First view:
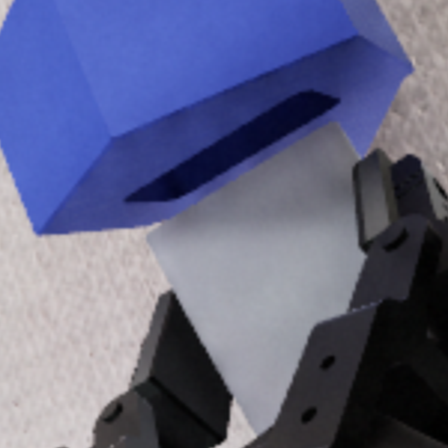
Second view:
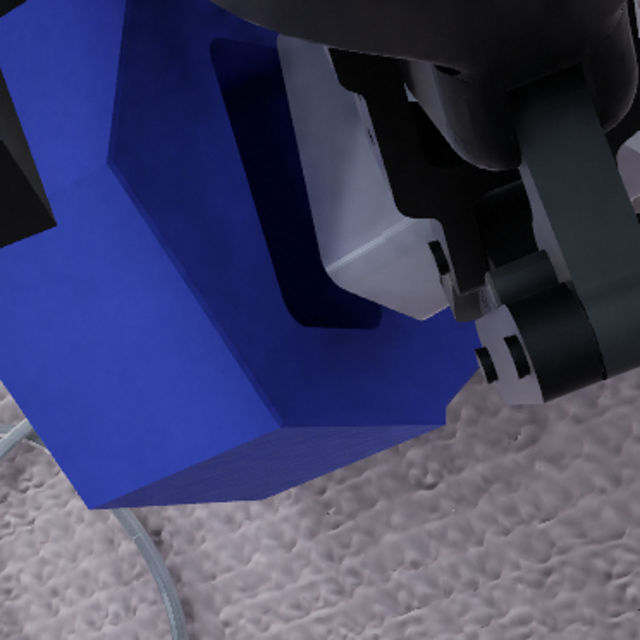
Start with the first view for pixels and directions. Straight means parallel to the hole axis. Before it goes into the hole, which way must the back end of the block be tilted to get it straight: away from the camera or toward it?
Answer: The back end must be tilted 3° away from the camera.
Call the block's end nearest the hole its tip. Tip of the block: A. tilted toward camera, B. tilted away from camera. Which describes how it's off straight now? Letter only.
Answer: B
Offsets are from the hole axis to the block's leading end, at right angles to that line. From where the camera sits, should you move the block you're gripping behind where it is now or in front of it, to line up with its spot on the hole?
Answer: In front
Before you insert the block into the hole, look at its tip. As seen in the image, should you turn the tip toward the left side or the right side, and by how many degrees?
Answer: The right side, 4 degrees
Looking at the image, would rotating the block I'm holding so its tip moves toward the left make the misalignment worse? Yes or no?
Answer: Yes
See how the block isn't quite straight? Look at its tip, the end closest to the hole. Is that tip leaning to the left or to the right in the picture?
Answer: Left
